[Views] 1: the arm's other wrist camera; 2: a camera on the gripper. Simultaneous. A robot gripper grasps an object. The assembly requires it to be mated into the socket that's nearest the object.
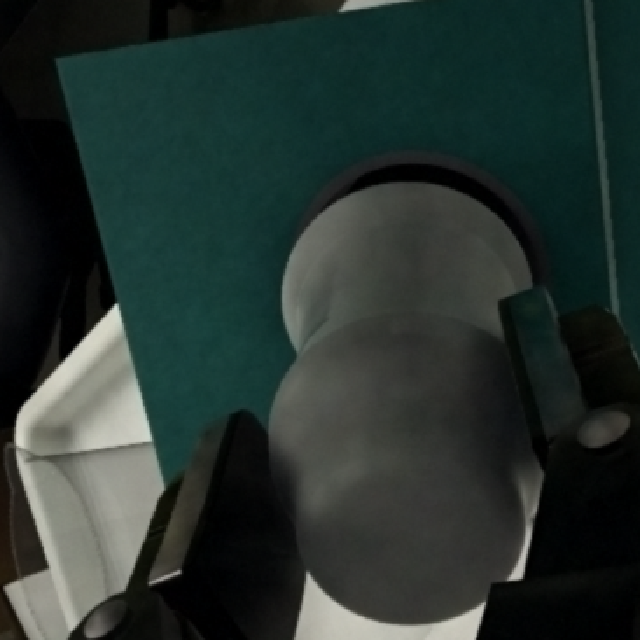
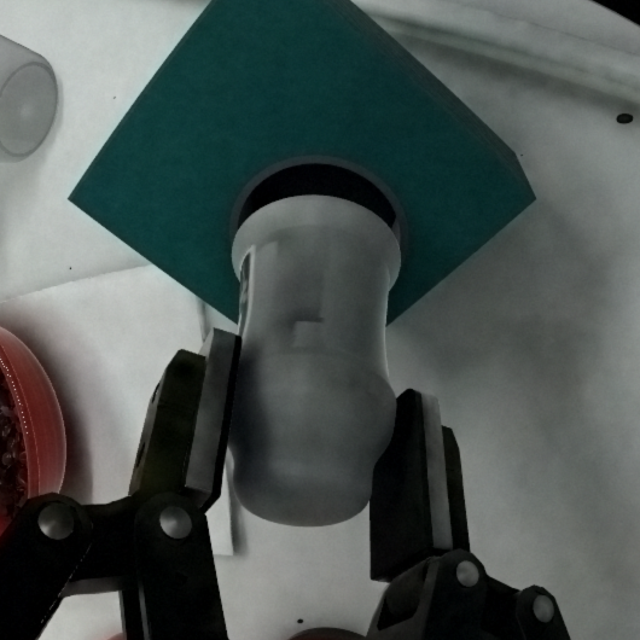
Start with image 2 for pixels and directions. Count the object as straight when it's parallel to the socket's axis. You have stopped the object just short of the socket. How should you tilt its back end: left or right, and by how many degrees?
Left, 4.1°

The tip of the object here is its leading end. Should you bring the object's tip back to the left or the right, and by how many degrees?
The right, 4.1°

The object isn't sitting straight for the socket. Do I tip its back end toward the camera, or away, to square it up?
Toward
